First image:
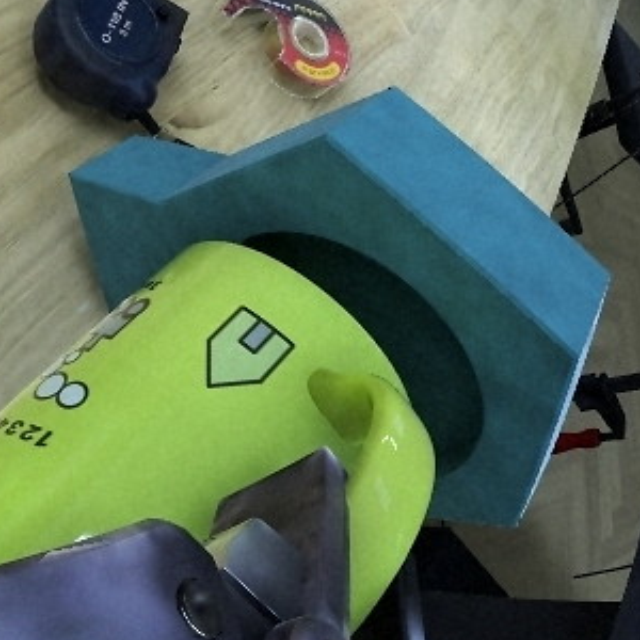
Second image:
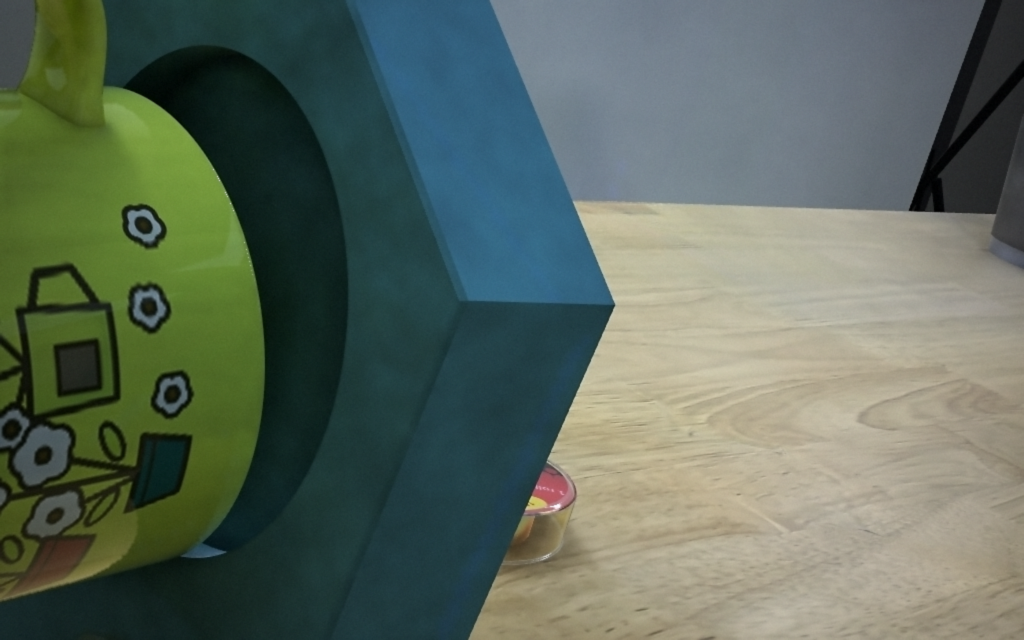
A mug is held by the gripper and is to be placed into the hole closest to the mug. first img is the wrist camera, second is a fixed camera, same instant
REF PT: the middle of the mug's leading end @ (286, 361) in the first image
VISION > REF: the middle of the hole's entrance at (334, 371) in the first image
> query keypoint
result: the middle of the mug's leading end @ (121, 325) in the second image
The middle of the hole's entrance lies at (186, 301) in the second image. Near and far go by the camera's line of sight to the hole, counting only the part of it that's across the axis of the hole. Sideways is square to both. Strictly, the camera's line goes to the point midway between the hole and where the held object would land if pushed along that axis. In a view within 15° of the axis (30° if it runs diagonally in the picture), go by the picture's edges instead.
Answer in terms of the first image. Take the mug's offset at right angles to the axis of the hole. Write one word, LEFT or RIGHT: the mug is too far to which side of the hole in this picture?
LEFT
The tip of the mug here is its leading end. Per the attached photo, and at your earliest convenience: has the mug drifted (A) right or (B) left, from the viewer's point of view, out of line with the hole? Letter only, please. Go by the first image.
B
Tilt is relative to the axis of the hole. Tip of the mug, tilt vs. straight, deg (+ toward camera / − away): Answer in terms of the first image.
8°
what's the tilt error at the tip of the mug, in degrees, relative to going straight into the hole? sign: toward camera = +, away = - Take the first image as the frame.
+8°
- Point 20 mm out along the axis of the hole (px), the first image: (293, 418)
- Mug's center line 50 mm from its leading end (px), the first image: (164, 492)
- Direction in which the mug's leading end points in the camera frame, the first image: [0.62, -0.59, 0.52]
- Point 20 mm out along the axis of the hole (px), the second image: (86, 298)
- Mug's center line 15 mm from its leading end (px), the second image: (47, 335)
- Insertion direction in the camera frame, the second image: [0.72, 0.01, 0.70]
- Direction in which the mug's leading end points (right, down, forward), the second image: [0.70, -0.12, 0.70]
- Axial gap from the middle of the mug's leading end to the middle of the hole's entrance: 5.5 mm
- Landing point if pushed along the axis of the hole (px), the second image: (148, 325)
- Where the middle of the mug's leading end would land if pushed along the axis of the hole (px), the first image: (297, 349)
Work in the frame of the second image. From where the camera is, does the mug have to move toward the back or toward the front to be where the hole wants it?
front
